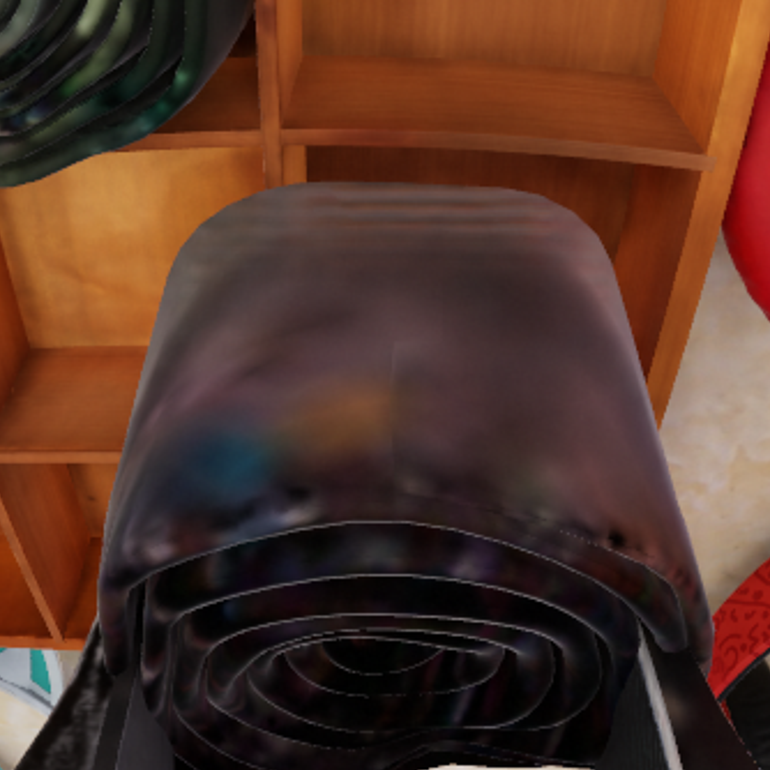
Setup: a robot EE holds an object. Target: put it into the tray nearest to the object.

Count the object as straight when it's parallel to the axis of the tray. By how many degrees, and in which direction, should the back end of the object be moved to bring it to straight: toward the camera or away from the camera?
5.4°, toward the camera
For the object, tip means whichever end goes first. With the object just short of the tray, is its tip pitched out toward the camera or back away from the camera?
Out toward the camera
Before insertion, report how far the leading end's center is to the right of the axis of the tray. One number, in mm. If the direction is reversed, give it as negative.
-19
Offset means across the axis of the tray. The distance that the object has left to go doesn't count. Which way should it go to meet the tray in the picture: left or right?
Right
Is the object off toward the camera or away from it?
toward
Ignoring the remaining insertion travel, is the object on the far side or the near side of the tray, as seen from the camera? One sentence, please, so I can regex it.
It is on the near side.
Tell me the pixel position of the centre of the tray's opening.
(479, 322)
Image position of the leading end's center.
(388, 367)
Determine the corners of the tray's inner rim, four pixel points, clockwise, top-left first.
(280, 145), (704, 170), (624, 461), (296, 454)
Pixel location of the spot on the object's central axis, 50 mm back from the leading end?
(391, 596)
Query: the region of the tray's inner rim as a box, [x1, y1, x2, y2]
[280, 145, 704, 461]
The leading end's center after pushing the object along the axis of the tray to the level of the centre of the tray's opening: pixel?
(388, 292)
